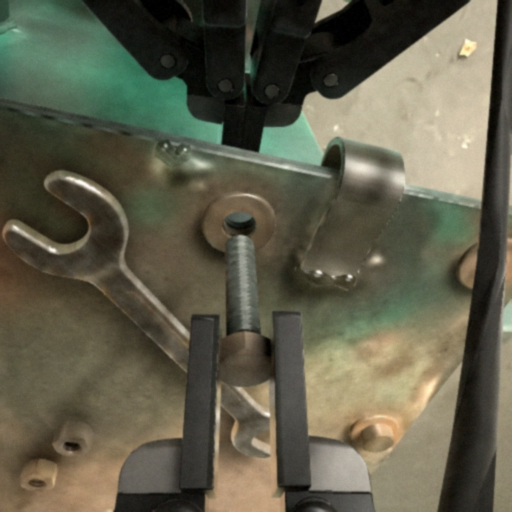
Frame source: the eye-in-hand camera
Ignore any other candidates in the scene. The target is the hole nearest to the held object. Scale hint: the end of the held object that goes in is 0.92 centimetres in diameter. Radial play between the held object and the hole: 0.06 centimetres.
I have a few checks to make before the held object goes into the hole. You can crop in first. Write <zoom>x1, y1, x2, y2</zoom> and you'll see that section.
<zoom>120, 190, 280, 350</zoom>
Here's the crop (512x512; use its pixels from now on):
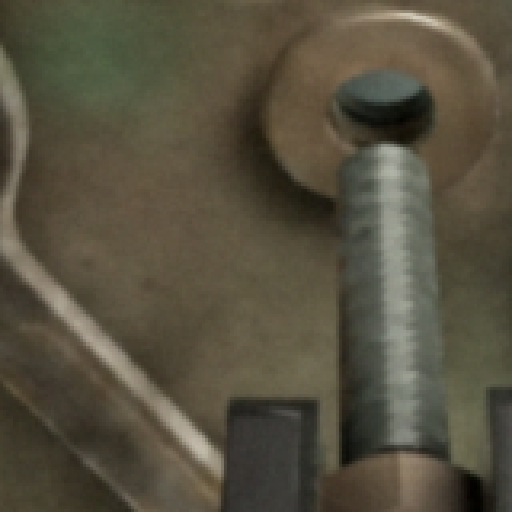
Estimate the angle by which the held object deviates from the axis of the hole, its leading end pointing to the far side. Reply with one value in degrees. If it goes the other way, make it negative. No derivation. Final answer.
-5
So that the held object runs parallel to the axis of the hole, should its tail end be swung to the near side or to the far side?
near side
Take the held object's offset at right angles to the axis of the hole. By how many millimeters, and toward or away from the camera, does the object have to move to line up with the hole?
2 mm toward the camera.
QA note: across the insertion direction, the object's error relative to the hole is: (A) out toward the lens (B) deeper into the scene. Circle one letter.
B
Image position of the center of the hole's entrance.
(381, 116)
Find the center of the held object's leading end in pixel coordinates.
(382, 174)
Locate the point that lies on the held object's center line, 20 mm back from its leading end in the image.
(389, 324)
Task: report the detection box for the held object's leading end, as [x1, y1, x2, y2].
[336, 139, 428, 208]
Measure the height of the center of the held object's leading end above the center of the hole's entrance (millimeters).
8 mm
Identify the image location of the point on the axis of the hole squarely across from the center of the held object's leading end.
(384, 159)
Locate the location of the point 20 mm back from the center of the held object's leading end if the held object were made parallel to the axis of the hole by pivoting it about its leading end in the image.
(393, 310)
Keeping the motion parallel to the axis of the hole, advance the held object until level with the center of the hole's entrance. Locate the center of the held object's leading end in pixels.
(378, 131)
